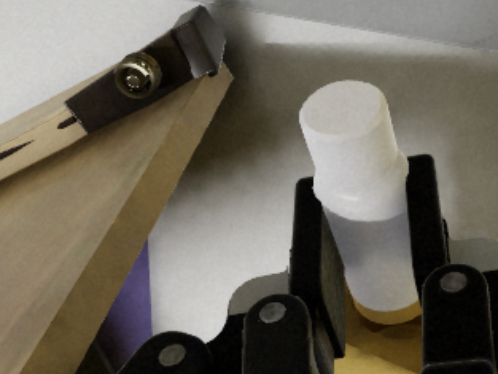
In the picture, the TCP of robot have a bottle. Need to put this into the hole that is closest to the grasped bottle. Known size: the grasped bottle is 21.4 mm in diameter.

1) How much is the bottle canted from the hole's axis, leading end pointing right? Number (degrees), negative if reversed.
8

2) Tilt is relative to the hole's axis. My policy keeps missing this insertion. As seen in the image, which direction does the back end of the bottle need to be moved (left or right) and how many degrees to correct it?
Right, 8 degrees

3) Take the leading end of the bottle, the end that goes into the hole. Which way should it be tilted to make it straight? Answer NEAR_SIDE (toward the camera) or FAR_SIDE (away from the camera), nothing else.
NEAR_SIDE

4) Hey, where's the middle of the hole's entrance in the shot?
(402, 296)

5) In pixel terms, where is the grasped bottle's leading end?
(395, 293)

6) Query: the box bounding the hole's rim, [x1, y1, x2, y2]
[350, 257, 454, 339]

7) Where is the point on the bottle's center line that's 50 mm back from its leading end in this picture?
(355, 154)

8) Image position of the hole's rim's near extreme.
(405, 339)

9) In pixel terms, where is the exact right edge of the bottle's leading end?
(435, 288)

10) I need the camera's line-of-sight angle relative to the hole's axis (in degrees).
38°

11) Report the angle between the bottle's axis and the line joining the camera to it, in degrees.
37°

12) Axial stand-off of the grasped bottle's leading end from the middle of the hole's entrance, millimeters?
1.7 mm

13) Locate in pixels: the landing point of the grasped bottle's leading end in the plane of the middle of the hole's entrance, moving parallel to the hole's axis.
(395, 297)
